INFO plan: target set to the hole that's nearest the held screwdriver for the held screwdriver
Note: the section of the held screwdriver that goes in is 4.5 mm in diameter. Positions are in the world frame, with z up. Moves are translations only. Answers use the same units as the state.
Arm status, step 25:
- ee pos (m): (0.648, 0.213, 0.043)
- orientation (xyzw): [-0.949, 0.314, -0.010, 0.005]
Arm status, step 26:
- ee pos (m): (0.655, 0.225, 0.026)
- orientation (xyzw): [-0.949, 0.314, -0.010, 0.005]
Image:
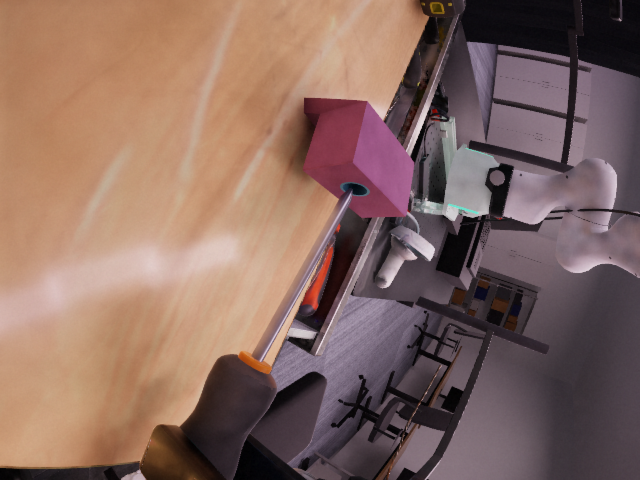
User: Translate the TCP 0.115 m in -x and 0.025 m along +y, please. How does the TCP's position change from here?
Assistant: (-0.115, 0.025, 0.000)

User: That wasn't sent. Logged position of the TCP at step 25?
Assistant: (0.648, 0.213, 0.043)
